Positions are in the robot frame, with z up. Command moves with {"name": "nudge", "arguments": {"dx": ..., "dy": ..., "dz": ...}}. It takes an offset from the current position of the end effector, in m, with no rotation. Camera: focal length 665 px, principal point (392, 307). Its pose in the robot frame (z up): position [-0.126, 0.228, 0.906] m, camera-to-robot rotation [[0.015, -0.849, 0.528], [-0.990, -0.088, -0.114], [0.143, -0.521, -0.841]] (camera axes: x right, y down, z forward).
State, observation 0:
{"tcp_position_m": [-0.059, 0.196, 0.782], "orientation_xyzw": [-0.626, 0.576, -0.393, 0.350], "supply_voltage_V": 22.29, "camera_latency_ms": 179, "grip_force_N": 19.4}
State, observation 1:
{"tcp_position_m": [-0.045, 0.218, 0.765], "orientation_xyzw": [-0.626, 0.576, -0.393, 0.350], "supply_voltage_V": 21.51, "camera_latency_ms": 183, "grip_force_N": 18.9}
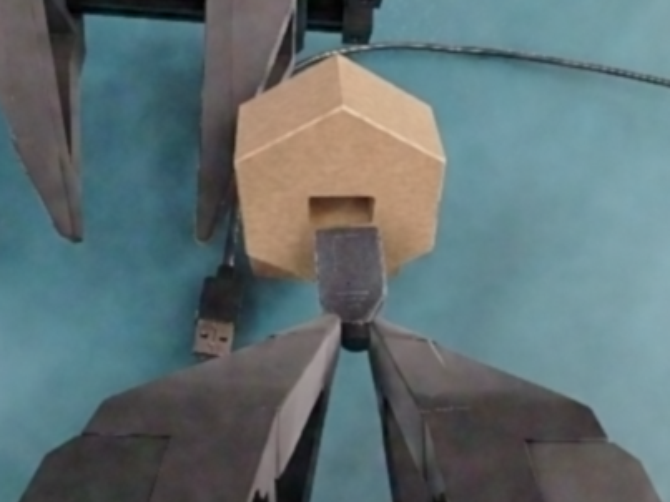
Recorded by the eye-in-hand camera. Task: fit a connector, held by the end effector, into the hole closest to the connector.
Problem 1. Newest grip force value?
18.9 N
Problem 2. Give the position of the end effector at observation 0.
[-0.059, 0.196, 0.782]
